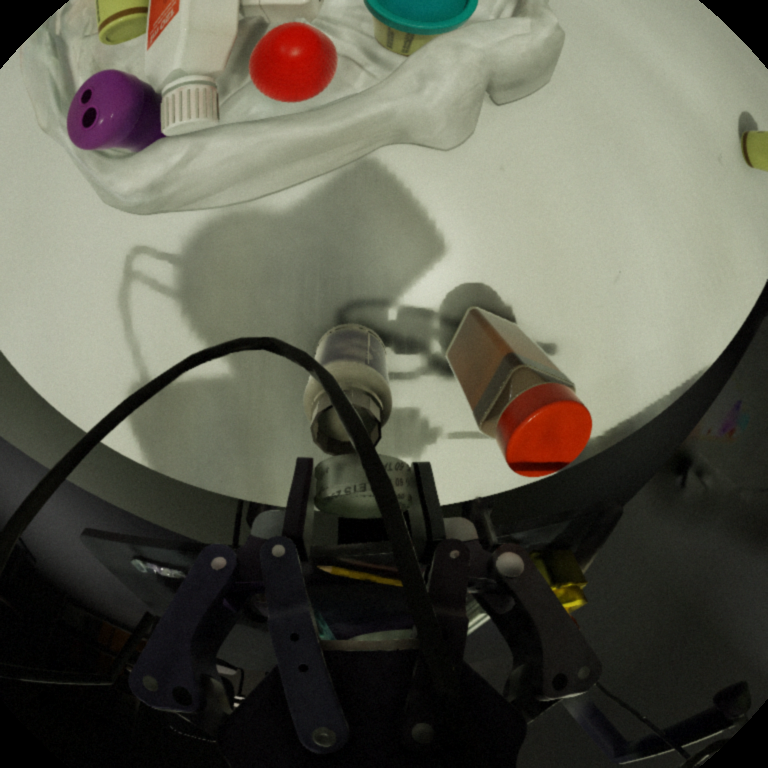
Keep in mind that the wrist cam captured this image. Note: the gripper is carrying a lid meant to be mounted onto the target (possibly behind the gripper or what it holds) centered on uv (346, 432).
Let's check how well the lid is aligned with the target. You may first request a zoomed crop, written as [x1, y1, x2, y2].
[230, 350, 430, 550]
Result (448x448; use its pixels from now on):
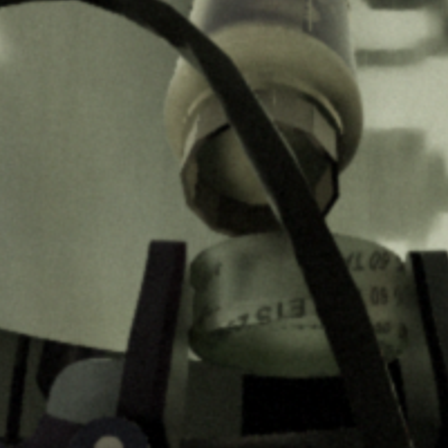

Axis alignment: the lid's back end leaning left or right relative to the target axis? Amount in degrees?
1 deg right

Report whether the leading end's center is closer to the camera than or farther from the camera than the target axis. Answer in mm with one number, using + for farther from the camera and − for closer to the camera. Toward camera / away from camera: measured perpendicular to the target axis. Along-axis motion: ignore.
0

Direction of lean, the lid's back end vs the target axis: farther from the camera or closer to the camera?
farther

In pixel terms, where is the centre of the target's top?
(259, 185)

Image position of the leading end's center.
(297, 275)

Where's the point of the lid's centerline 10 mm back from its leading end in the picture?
(297, 326)

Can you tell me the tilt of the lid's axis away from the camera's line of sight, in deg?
69

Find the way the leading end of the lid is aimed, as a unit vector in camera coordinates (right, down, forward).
[-0.03, -0.81, 0.59]

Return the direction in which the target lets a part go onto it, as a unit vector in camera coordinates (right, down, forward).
[-0.05, -0.52, 0.85]

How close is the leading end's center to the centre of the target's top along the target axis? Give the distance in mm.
25 mm

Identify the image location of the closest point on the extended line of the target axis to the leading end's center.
(255, 273)

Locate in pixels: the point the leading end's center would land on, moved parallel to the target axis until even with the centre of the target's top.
(297, 187)

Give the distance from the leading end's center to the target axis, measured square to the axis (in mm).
8
